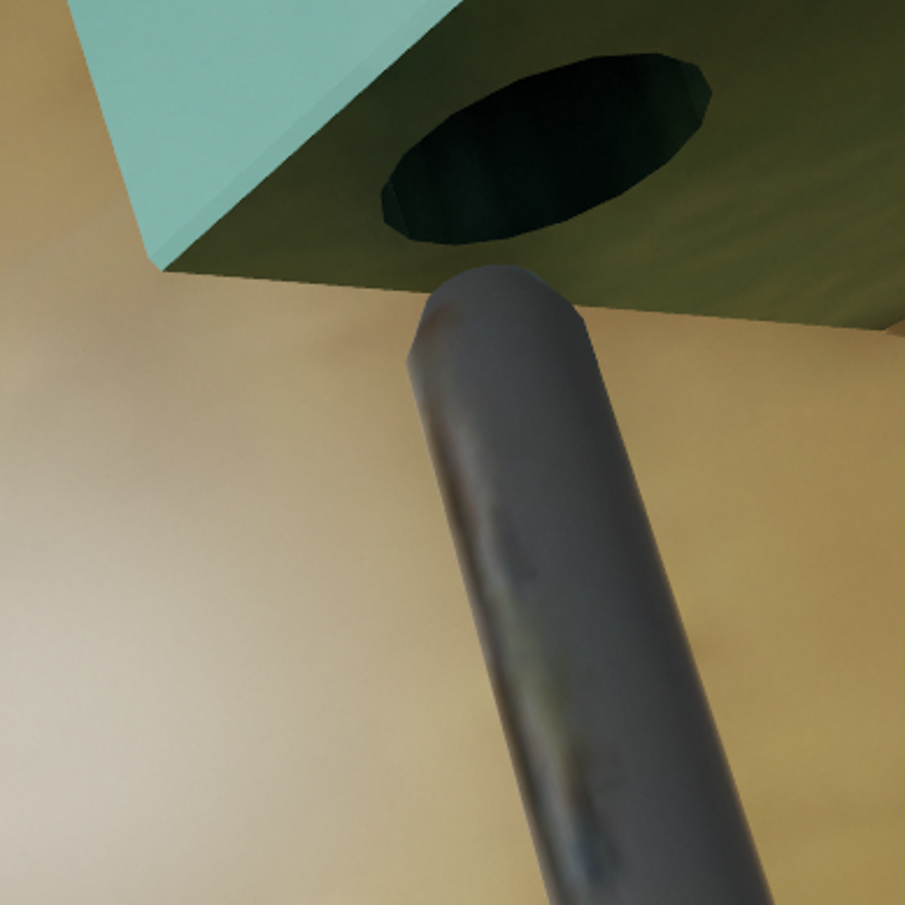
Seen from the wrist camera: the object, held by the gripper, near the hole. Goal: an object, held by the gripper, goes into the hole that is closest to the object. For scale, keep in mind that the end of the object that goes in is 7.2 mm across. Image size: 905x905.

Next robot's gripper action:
Tilt the object's tail end 16° away from the camera, pivoting on its leading end. Shift the object 4.0 mm right and 3.8 mm towards the camera. Then guide it straight in.
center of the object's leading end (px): (482, 306)
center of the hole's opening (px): (545, 158)
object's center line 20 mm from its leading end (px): (621, 774)
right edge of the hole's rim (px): (712, 94)
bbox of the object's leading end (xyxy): [401, 250, 561, 357]
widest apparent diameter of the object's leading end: 163 px
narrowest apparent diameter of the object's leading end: 98 px
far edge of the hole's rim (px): (561, 222)
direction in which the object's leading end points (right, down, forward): [-0.24, -0.90, 0.35]
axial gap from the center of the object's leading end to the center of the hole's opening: 3.1 mm
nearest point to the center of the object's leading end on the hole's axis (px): (572, 235)
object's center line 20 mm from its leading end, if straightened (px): (644, 790)
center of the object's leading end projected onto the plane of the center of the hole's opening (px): (458, 234)
